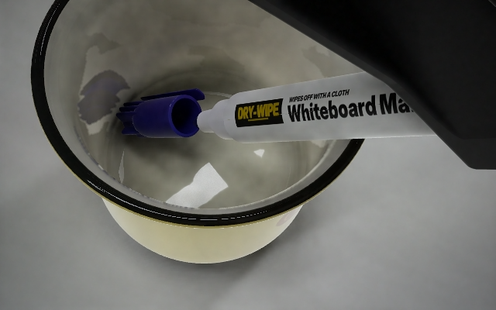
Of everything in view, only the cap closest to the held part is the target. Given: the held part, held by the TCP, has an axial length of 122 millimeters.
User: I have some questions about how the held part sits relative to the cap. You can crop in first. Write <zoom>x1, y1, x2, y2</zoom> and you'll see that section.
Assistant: <zoom>110, 50, 260, 200</zoom>
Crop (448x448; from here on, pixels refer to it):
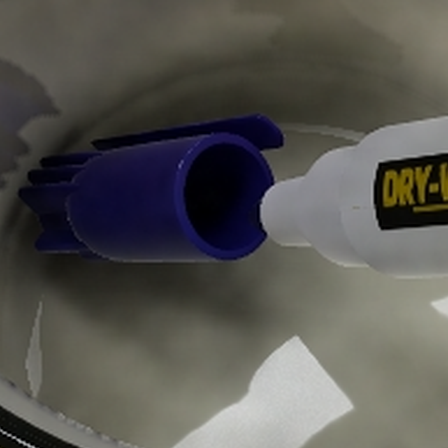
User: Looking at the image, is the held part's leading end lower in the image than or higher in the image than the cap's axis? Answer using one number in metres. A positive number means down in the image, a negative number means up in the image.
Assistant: +0.0026
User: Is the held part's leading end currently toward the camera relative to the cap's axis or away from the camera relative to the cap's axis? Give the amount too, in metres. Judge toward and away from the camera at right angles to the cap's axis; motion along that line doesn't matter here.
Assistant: toward, 0.0055 m
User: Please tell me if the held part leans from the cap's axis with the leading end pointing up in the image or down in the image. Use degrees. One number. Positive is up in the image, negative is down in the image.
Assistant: -1
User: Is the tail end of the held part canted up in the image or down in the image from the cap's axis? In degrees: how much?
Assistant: up, 1°
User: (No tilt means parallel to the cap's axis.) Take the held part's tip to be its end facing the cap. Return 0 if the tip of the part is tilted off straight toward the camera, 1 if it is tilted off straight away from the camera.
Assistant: 1
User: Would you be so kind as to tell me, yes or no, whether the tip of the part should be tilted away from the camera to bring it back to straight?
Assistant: No
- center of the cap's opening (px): [228, 196]
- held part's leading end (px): [252, 217]
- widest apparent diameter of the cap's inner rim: 108 px
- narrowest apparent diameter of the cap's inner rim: 86 px
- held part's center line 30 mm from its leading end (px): [411, 200]
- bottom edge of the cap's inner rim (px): [232, 250]
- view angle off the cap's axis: 37°
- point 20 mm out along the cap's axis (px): [336, 187]
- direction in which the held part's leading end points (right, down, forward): [-0.61, 0.00, 0.80]
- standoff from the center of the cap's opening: 0.0115 m
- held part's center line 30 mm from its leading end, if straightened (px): [438, 205]
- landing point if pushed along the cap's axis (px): [193, 220]
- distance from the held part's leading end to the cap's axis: 0.0061 m
